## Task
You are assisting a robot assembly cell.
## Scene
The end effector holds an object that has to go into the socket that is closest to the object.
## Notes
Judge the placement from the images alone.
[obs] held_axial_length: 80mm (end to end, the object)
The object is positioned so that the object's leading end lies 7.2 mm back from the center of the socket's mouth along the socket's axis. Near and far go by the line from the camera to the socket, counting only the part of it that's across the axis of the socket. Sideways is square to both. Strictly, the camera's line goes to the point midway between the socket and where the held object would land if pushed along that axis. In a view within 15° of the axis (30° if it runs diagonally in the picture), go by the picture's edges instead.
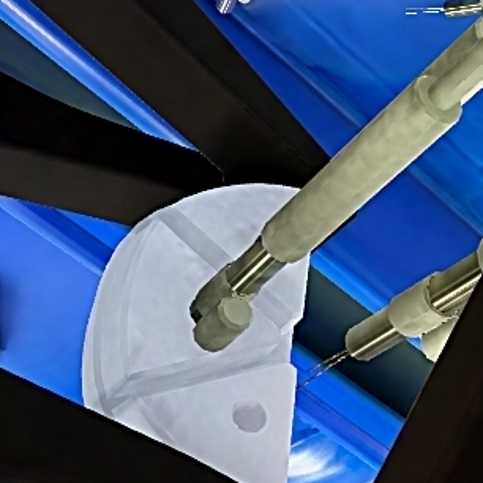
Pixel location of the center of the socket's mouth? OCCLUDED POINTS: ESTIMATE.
(247, 416)

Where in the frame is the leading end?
(302, 379)

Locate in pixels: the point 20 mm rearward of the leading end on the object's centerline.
(410, 315)

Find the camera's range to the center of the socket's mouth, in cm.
12.9 cm

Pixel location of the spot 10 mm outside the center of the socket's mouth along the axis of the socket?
(297, 379)

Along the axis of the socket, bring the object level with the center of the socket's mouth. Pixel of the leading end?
(267, 406)

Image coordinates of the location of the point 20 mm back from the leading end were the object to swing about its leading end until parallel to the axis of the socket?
(414, 295)

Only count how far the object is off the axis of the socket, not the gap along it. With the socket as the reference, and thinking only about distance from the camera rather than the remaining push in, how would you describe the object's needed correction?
Closer to the camera

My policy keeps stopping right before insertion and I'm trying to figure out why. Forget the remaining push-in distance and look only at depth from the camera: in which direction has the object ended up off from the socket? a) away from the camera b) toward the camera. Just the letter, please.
a

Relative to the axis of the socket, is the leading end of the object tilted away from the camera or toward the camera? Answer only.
Away

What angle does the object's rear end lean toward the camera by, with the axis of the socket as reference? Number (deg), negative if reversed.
5
